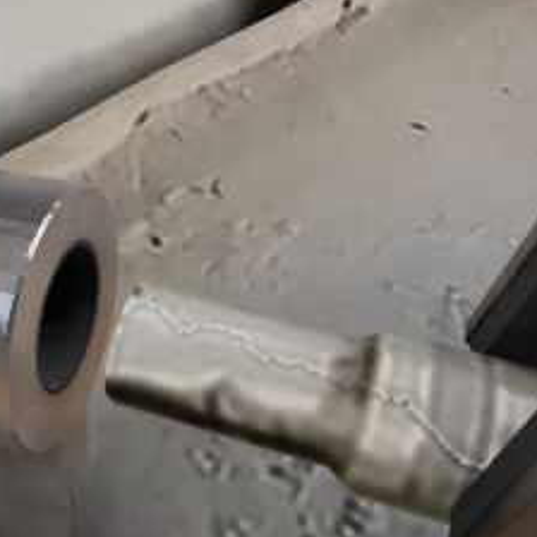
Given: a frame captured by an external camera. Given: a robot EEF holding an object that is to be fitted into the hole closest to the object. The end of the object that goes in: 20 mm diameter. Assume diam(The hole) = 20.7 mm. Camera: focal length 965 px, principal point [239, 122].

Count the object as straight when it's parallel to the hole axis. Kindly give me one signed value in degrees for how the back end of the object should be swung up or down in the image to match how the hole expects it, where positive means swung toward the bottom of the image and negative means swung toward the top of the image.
-5°
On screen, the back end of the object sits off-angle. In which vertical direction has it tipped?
Down
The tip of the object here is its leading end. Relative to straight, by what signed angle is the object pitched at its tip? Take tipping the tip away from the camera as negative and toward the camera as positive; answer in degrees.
+5°
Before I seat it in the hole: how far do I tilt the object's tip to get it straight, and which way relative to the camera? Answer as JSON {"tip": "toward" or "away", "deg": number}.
{"tip": "away", "deg": 5}
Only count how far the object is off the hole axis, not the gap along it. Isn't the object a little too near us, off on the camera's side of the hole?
No
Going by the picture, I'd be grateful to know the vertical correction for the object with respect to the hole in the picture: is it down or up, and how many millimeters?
Up, 1.8 mm
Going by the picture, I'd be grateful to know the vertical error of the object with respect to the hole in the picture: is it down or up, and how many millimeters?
Down, 1.8 mm
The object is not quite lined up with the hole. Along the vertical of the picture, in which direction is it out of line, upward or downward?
Downward
